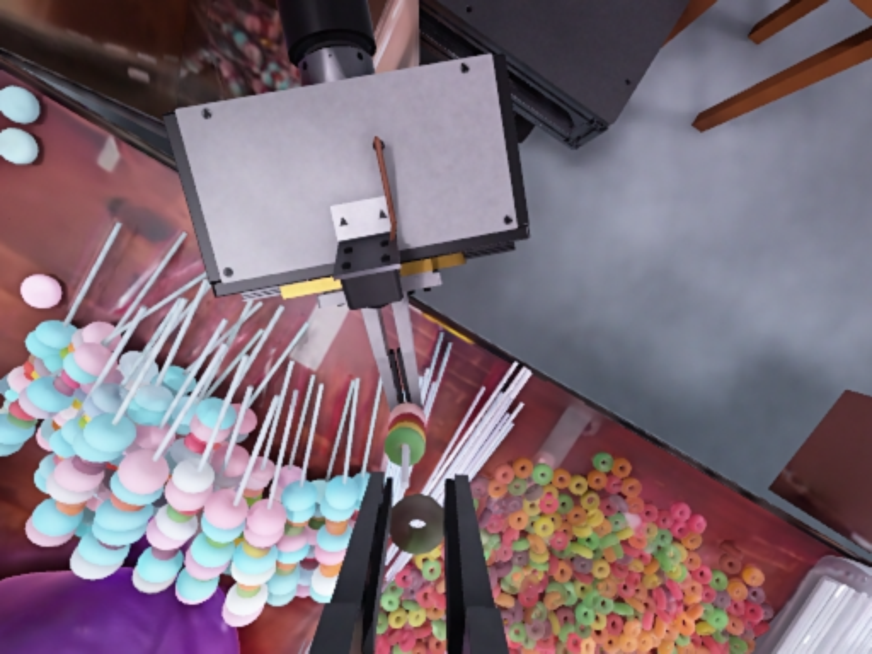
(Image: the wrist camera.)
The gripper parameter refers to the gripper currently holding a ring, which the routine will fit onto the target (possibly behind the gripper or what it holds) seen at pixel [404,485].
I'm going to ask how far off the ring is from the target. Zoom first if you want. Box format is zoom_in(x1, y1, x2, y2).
zoom_in(310, 410, 490, 590)
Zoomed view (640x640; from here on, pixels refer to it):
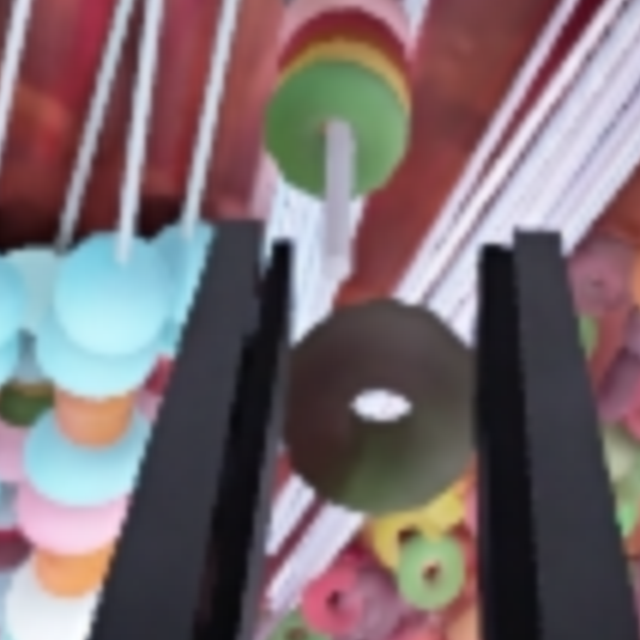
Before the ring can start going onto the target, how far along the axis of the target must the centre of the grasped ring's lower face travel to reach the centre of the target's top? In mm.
22.6 mm
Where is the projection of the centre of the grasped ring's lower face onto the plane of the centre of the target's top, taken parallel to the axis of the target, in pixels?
(377, 245)
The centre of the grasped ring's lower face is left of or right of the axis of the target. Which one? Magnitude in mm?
Right, 4.2 mm
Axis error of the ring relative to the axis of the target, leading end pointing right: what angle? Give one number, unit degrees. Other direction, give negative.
3
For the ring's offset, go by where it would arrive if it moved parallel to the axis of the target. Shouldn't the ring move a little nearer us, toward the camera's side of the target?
No
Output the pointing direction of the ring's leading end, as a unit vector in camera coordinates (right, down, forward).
[-0.01, -0.18, 0.98]
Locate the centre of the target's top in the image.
(336, 269)
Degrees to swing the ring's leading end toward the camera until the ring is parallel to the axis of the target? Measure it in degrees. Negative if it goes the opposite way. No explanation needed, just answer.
-1
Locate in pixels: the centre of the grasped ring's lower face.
(382, 377)
